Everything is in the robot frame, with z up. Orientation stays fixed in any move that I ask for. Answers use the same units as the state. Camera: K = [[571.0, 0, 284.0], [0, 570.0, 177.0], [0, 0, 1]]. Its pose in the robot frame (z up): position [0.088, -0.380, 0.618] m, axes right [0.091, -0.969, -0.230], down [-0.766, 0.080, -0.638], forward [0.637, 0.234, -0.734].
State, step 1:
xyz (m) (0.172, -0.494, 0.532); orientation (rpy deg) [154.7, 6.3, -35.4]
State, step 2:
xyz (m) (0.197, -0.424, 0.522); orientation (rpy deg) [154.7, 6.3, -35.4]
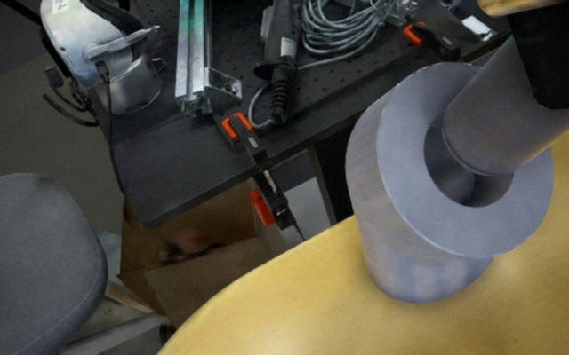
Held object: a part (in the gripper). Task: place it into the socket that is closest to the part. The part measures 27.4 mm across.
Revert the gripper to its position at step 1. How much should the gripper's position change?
(-0.025, -0.070, 0.010)

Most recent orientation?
[154.7, 6.3, -35.4]

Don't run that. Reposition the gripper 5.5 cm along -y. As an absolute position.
(0.197, -0.479, 0.522)
